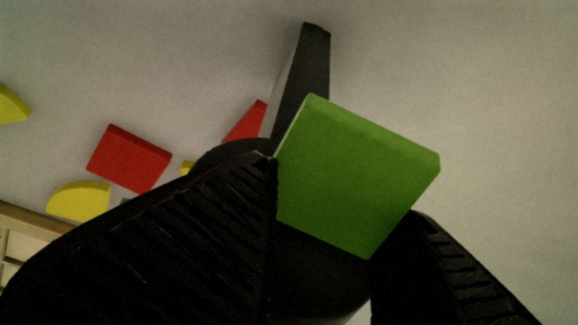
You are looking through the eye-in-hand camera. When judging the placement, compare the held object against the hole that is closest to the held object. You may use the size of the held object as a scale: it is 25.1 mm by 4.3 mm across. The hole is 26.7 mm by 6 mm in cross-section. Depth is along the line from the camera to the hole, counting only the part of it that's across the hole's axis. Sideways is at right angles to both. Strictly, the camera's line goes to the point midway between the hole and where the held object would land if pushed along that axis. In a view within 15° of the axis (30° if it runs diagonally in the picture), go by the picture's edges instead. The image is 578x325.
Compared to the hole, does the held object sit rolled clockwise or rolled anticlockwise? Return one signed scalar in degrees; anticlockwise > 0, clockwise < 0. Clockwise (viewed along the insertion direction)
-5

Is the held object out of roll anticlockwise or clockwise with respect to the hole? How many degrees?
Clockwise, 5 degrees

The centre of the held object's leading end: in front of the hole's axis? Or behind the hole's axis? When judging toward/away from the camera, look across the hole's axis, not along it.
In front

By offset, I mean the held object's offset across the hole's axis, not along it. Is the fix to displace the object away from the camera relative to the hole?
Yes
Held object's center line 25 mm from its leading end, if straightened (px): x=372, y=139
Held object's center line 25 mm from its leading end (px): x=375, y=131

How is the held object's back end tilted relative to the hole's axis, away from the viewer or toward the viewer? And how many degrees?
Away, 6 degrees

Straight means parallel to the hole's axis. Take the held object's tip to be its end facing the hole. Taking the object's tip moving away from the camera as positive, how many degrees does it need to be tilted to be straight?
6°
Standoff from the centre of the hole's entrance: 6.8 mm
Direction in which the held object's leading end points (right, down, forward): [-0.41, 0.69, 0.60]
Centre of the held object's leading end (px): x=309, y=227
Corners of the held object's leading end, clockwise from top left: x=252, y=192, x=368, y=245, x=367, y=261, x=247, y=207
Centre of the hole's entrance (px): x=289, y=218
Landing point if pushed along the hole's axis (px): x=296, y=246
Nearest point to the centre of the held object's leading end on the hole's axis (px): x=302, y=198
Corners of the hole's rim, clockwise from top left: x=230, y=185, x=348, y=228, x=347, y=250, x=225, y=207
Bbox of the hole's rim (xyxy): [225, 185, 348, 250]

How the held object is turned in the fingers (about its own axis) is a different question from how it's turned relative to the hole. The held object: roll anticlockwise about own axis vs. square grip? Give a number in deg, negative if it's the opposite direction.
-7
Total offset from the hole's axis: 6.8 mm
